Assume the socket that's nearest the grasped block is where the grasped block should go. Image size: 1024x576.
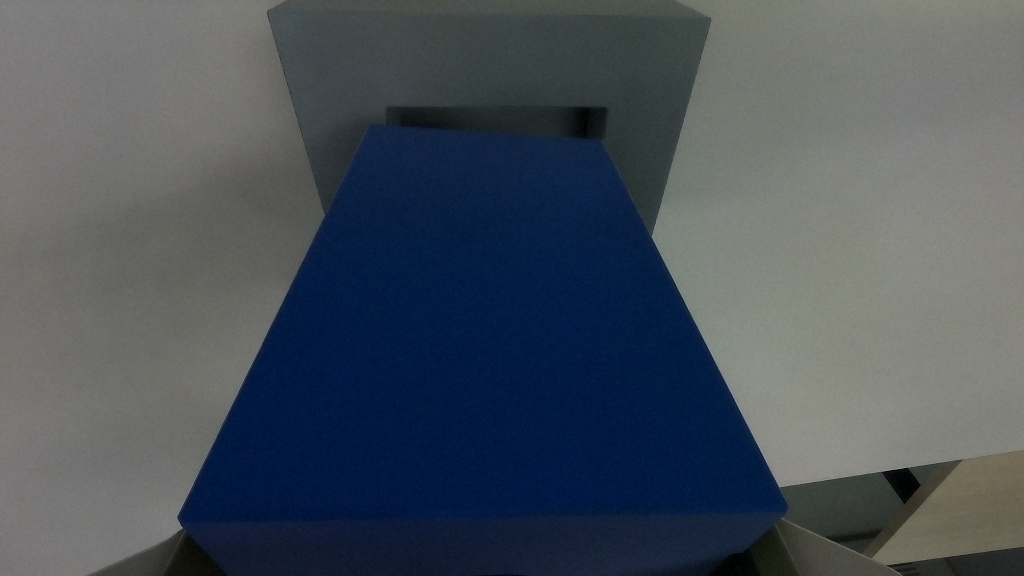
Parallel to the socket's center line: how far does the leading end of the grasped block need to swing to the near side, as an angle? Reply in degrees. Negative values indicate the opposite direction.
0
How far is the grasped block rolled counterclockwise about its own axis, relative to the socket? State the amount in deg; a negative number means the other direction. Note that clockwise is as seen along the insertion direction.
-4
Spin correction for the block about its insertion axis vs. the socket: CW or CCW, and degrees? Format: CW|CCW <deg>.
CCW 4
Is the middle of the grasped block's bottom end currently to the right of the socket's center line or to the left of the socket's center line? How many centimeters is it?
left, 0.4 cm
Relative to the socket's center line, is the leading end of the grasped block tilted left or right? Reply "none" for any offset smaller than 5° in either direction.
none
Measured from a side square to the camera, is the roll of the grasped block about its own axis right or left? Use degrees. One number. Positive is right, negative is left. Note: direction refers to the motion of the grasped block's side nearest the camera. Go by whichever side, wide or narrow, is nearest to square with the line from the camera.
+3
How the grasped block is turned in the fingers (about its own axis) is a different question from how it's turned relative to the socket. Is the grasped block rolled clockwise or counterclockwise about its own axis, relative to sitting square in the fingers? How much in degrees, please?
clockwise, 2°
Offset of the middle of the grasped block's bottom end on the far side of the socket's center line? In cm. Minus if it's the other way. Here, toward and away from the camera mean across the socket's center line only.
-0.6
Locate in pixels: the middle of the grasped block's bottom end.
(483, 230)
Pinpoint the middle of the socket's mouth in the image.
(497, 205)
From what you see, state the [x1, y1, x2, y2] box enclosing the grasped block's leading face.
[367, 123, 603, 306]
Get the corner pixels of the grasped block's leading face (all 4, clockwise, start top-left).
(367, 123), (603, 139), (565, 306), (388, 301)
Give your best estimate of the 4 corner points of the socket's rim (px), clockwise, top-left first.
(384, 106), (608, 106), (581, 277), (411, 281)
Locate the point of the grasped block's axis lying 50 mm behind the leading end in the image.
(485, 434)
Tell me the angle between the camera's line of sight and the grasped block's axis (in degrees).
34°
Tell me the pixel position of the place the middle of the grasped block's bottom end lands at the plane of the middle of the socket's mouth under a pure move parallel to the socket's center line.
(481, 184)
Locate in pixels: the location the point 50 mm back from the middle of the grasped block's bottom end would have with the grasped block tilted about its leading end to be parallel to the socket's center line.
(488, 434)
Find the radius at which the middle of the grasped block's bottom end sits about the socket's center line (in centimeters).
0.7 cm
